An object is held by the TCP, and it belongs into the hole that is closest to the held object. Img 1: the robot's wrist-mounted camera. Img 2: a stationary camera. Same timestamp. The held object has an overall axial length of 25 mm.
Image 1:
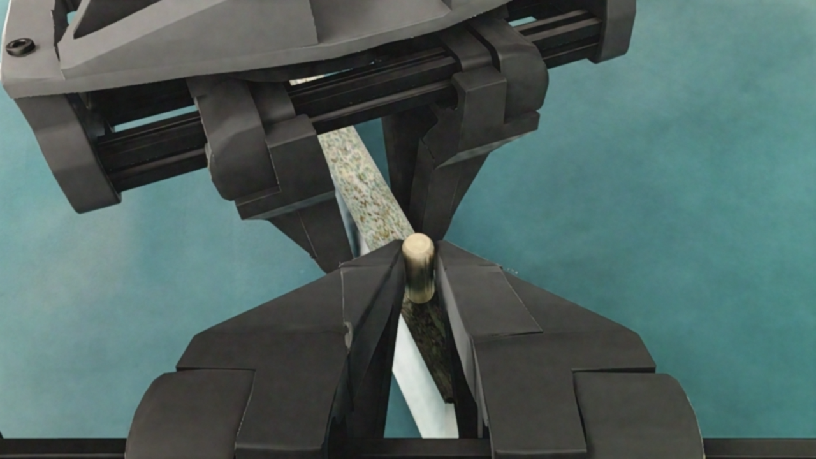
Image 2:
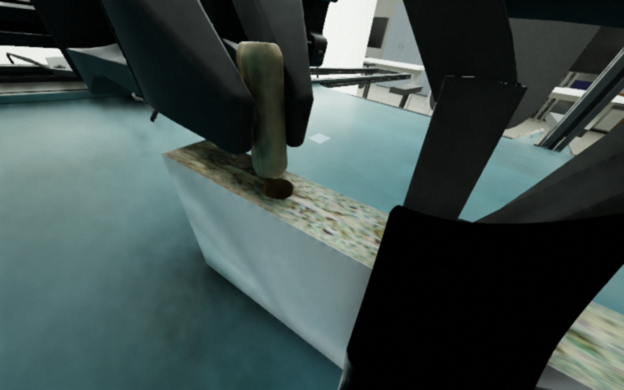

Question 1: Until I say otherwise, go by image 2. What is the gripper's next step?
Tilt the object's top 3 degrees right and 5 degrees towards the camera, pivoting on its bottom. Move the object 2 mm right and 3 mm towards the camera. Then guide it straight in.
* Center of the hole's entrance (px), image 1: [419, 291]
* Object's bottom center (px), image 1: [419, 294]
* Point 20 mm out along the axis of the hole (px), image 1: [417, 245]
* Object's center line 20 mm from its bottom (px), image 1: [418, 253]
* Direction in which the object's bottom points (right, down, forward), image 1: [0.03, 0.61, 0.79]
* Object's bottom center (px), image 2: [271, 172]
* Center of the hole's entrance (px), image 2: [278, 188]
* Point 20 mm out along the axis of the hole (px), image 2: [277, 97]
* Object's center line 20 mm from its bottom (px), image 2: [262, 75]
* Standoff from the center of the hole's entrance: 3 mm
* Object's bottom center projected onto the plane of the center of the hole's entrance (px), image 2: [271, 182]
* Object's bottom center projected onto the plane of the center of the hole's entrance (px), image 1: [420, 300]
